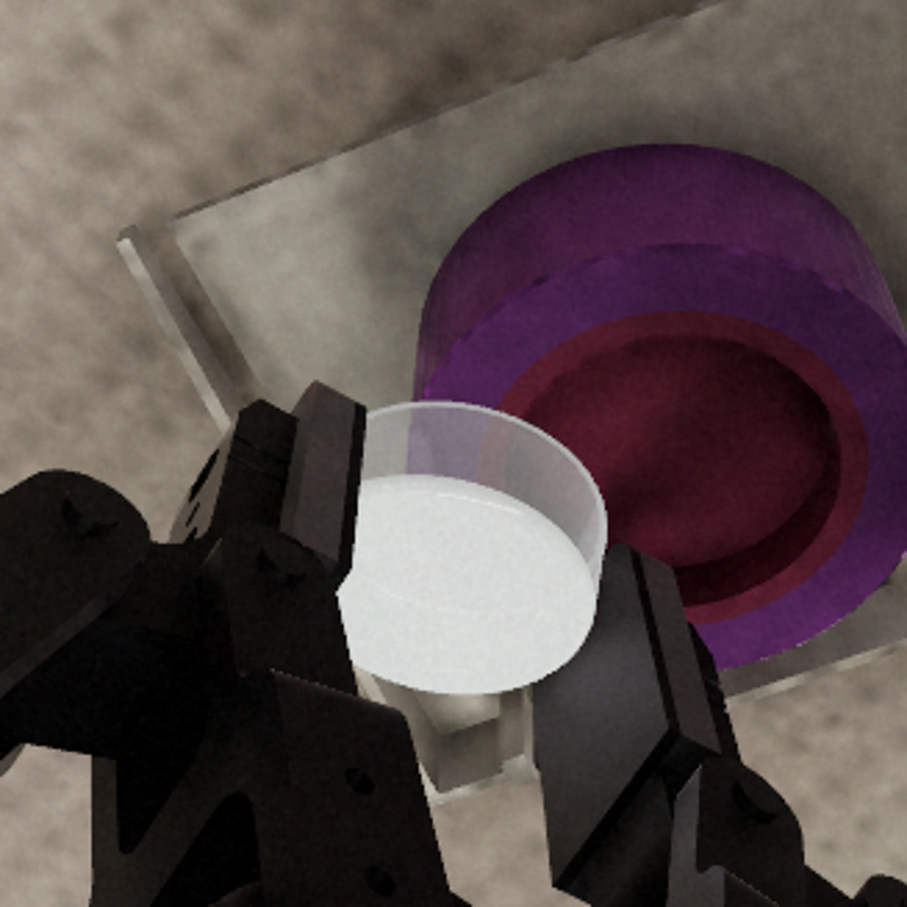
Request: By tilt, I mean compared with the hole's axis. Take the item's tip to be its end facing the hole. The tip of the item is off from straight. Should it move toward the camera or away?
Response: away
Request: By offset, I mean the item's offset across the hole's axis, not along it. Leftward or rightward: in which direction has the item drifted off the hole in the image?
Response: Leftward
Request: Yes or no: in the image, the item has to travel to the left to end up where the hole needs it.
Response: No
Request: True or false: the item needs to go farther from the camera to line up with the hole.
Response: True
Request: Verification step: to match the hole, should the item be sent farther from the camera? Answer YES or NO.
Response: YES
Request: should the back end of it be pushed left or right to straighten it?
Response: right
